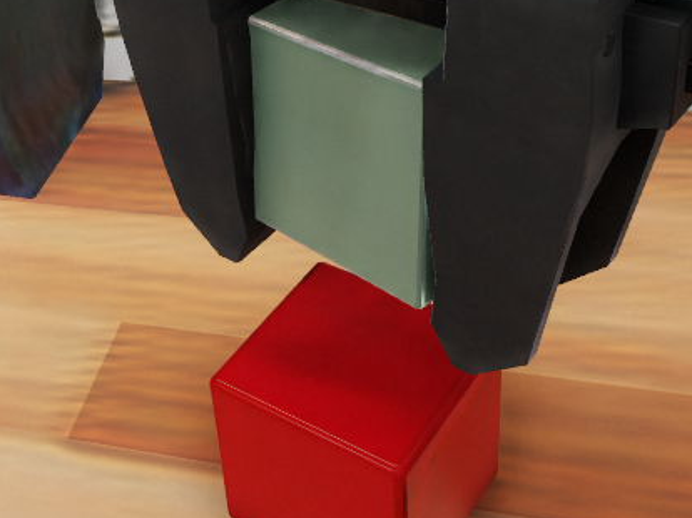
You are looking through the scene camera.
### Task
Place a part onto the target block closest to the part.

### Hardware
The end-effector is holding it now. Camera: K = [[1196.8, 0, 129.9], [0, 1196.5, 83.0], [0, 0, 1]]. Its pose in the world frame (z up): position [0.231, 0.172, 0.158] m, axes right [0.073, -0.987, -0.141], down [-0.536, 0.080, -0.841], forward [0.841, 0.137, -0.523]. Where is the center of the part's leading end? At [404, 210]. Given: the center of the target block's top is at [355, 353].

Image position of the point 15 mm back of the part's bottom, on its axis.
[406, 106]
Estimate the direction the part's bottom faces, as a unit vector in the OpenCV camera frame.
[0.09, 0.89, 0.45]
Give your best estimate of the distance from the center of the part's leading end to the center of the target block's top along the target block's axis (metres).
0.0244
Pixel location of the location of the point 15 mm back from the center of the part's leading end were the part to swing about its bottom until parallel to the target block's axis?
[401, 112]
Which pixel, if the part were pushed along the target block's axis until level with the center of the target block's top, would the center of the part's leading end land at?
[407, 351]
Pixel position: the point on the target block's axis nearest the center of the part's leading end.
[346, 213]
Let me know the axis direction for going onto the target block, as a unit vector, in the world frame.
[0.00, 0.00, -1.00]
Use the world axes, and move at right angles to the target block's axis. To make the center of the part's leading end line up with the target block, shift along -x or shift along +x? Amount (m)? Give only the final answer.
0.0001 m +x
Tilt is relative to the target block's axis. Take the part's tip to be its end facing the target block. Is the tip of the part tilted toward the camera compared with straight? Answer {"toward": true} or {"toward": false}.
{"toward": true}
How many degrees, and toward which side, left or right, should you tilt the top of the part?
2 degrees, left
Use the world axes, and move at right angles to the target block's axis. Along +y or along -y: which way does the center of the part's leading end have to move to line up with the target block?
+y
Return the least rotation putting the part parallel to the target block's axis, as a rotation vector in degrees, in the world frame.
[-3, -5, 0]
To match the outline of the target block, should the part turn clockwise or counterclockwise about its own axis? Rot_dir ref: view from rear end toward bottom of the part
counterclockwise
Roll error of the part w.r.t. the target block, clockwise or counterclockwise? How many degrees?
12° clockwise
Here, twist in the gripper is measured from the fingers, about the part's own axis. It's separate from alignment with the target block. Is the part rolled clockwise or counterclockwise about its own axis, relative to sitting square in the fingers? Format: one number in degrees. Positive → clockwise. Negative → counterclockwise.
+8
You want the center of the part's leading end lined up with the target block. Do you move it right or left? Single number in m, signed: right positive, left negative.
-0.0071
